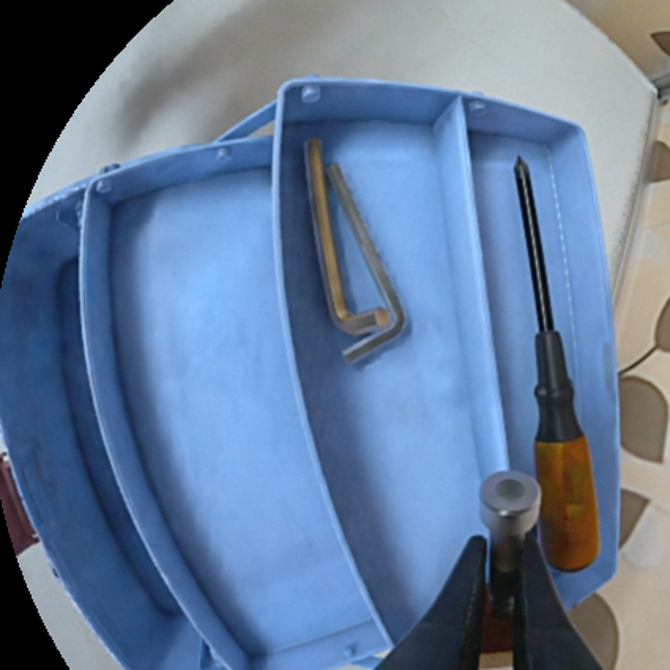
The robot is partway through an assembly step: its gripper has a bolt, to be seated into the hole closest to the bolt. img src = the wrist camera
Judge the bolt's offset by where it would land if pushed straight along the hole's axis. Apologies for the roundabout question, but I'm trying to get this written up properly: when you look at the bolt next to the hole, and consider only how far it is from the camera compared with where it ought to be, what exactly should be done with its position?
Move it farther from the camera
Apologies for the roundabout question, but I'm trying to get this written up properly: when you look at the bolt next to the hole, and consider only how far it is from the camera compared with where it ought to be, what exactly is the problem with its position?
It's too close to the camera
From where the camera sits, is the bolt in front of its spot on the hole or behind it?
in front
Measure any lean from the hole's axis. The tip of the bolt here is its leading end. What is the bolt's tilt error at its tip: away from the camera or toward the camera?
The tip is off by 1.7° toward the camera.
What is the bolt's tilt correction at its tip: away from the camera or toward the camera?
The tip needs 1.7° away from the camera.
